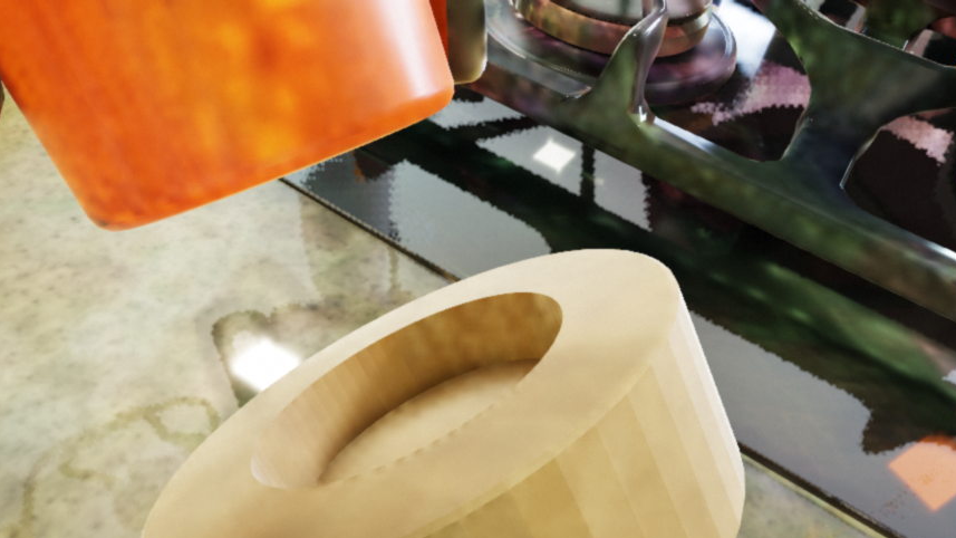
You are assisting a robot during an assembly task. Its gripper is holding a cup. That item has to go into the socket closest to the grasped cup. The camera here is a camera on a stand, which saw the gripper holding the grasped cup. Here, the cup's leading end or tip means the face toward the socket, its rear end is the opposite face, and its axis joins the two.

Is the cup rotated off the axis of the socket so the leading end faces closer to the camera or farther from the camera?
Farther
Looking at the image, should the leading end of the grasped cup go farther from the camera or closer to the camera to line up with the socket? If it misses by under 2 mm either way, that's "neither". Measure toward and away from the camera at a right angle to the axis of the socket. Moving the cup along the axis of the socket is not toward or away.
neither
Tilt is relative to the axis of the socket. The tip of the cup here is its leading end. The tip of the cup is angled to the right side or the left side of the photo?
It is angled to the left side.
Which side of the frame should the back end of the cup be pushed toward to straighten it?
Left
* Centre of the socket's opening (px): [406, 375]
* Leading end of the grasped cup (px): [289, 165]
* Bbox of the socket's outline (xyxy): [251, 292, 561, 488]
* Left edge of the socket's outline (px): [250, 459]
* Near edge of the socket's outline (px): [440, 437]
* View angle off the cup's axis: 88 deg
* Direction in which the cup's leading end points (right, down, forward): [0.33, 0.88, 0.35]
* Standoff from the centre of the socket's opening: 35.2 mm
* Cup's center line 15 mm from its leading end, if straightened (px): [231, 59]
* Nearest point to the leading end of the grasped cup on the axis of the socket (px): [292, 164]
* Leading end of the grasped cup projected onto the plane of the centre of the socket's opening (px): [404, 377]
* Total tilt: 5 deg
